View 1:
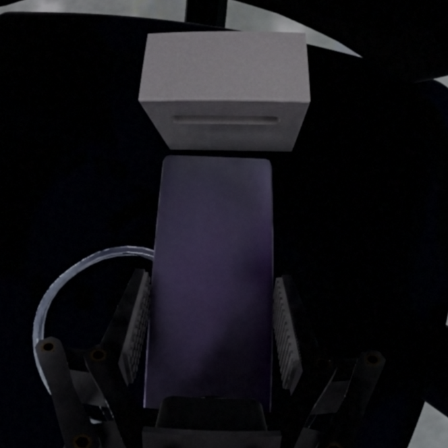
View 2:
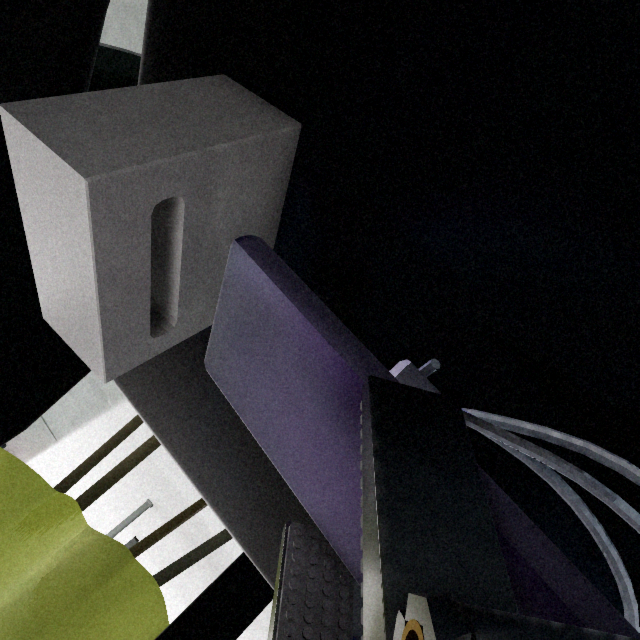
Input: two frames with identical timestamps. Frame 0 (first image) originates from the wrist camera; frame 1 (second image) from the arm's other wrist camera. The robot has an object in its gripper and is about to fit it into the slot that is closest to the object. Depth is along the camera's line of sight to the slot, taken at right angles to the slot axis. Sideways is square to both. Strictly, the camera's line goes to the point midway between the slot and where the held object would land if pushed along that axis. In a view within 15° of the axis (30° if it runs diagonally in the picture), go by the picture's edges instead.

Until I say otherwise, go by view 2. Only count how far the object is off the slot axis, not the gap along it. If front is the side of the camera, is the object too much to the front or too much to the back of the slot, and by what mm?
Too much to the back, 9.4 mm.
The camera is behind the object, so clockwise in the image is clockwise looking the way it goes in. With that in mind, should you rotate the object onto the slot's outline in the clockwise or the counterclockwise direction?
Rotate it in the counterclockwise direction.
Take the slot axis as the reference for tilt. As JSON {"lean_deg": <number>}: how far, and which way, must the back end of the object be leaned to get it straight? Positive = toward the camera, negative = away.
{"lean_deg": -7}
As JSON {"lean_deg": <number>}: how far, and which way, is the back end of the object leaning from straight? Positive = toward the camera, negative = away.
{"lean_deg": 7}
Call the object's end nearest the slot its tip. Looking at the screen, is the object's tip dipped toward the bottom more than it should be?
No
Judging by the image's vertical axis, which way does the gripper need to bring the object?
Down
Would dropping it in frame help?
Yes
